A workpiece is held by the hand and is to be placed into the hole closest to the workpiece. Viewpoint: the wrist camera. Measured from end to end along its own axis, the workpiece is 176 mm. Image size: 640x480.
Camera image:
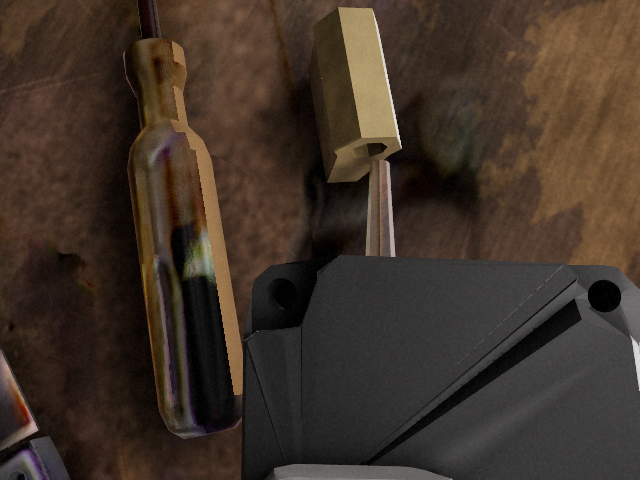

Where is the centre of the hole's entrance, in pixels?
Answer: (368, 150)
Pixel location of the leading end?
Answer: (379, 163)
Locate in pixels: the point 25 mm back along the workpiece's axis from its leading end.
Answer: (380, 241)
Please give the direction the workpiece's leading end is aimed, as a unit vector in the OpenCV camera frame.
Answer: [0.02, -0.98, 0.21]
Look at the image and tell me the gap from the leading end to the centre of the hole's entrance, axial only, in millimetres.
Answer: 3.4 mm
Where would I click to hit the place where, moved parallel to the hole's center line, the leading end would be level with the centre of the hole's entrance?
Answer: (377, 152)
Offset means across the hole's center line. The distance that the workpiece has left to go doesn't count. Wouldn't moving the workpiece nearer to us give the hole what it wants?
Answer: Yes
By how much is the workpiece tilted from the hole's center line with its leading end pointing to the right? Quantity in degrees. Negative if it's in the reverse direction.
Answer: +10
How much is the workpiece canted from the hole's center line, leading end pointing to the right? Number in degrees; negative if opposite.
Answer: +10
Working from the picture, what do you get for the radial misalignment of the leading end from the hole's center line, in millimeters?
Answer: 4.6 mm
